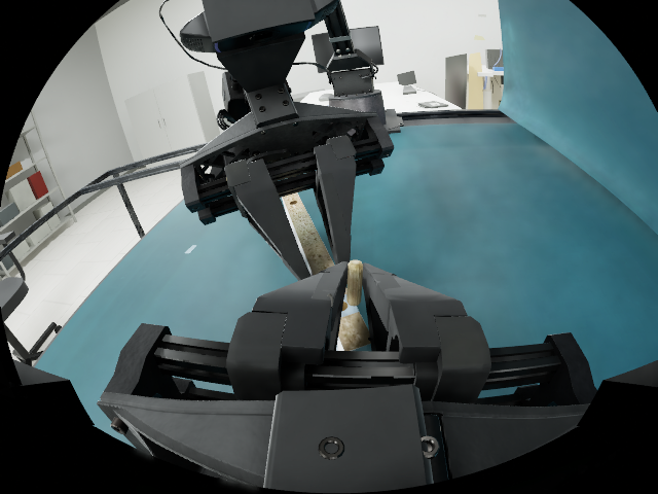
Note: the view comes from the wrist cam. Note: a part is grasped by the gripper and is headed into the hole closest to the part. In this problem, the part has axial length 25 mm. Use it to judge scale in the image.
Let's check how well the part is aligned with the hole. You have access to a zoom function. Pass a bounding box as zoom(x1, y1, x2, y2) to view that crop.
zoom(290, 220, 400, 330)
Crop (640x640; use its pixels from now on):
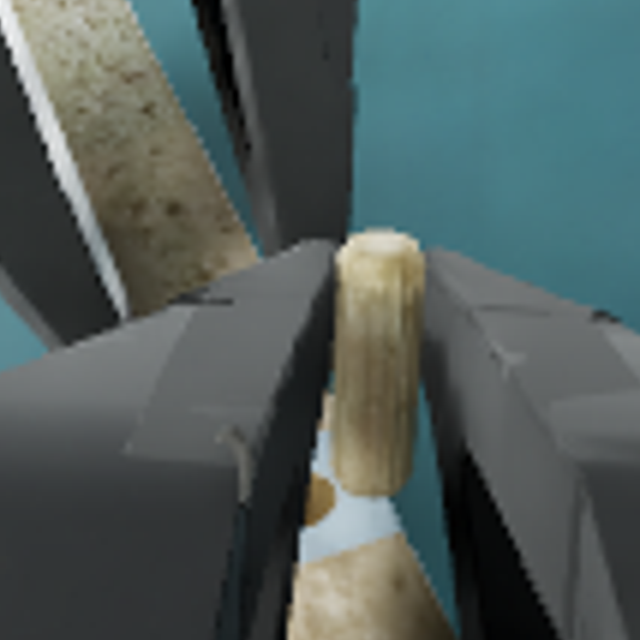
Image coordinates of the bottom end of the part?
[371, 482]
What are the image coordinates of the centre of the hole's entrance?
[297, 500]
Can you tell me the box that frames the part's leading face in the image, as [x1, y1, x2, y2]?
[329, 461, 412, 503]
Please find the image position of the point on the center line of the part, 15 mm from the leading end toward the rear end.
[378, 342]
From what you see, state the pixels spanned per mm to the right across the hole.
10.1
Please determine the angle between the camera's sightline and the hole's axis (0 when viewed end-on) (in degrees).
46
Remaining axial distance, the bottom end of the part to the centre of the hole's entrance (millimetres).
4.7 mm
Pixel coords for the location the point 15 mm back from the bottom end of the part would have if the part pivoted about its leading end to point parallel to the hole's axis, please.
[351, 363]
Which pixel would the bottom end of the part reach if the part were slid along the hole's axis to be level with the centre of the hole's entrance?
[376, 516]
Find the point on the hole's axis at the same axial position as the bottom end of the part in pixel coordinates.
[290, 466]
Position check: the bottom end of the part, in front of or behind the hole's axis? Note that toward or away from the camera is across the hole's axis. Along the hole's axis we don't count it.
In front
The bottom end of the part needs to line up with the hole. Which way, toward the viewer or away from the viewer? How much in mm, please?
4.2 mm away
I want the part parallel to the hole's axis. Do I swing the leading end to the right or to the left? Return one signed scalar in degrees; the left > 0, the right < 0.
-11
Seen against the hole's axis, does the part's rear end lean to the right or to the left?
Right
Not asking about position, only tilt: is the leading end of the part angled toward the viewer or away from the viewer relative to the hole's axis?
Toward
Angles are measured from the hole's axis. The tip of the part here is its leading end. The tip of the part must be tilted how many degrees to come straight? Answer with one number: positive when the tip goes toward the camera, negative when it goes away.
-12°
